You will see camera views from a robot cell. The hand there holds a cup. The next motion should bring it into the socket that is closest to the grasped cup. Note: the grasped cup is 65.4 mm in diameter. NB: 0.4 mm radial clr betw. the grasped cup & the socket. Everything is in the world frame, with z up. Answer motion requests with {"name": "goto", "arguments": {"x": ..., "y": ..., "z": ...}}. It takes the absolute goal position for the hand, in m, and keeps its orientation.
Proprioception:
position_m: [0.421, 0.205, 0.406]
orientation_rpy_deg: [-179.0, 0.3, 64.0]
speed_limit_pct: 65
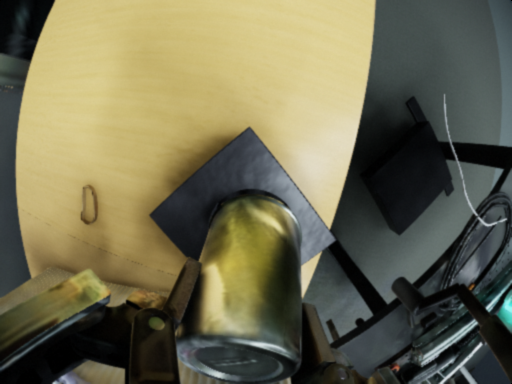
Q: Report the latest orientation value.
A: [-179.0, 0.3, 64.0]
